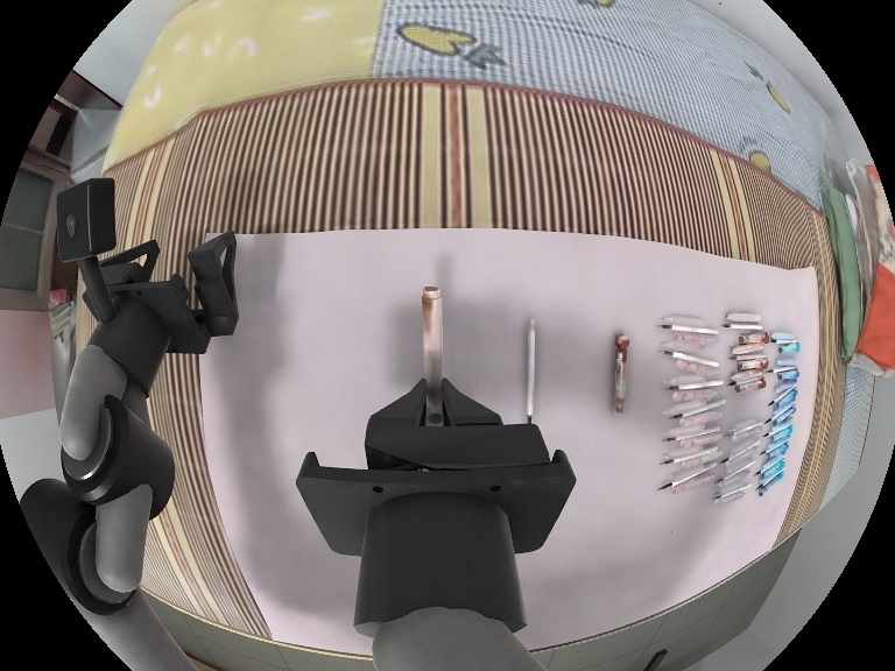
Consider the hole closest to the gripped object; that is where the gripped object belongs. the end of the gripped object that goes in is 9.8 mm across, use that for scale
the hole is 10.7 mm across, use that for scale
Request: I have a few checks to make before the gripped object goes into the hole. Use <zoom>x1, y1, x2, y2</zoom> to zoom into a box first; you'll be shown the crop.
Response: <zoom>380, 340, 500, 460</zoom>
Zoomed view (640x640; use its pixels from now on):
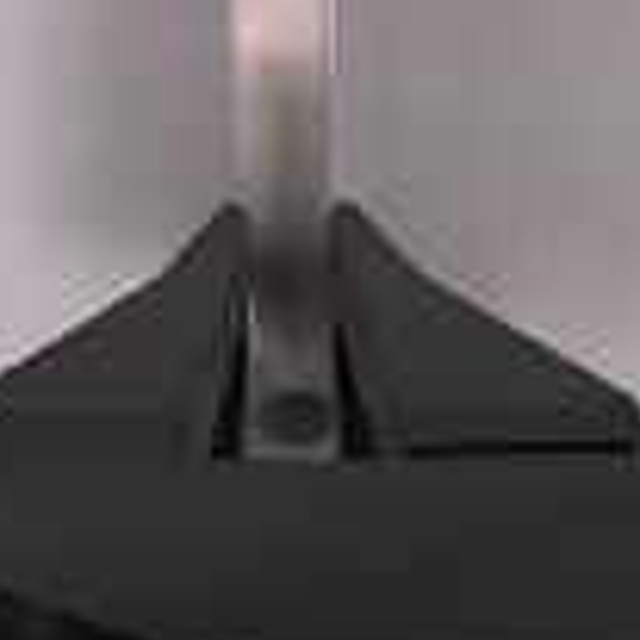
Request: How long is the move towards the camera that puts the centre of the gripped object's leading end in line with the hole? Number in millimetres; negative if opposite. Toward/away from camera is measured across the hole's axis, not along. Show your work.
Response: Leading end at [293, 382], hole at [295, 417]
Gap along the axis ≈ 3.5 mm
Pushed straight in, it lands at [294, 403]
Its miss has a component of 14.1 px farther from the camera
Scale that way ≈ 5.1 px/mm
Offset = 14.1 / 5.1 = 2.8 mm
Answer: 2.8
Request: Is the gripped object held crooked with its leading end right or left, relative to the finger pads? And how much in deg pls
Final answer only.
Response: 1° right
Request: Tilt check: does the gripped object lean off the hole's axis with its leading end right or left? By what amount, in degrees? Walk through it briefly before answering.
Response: Leading end at [293, 382]
50 mm back along its center line: [283, 37]
If it were straight, that would be at [282, 30]
The difference has a component of 0.7 px right
At about 9.1 px/mm, that's 0.7 / 9.1 = 0.1 mm
Its tail end leans asin(0.1 / 50) = 0° that way
Answer: 0°
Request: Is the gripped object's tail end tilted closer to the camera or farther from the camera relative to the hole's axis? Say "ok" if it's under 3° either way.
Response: ok
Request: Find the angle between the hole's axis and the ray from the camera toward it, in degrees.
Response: 49
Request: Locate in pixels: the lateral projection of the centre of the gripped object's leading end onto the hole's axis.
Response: [294, 396]
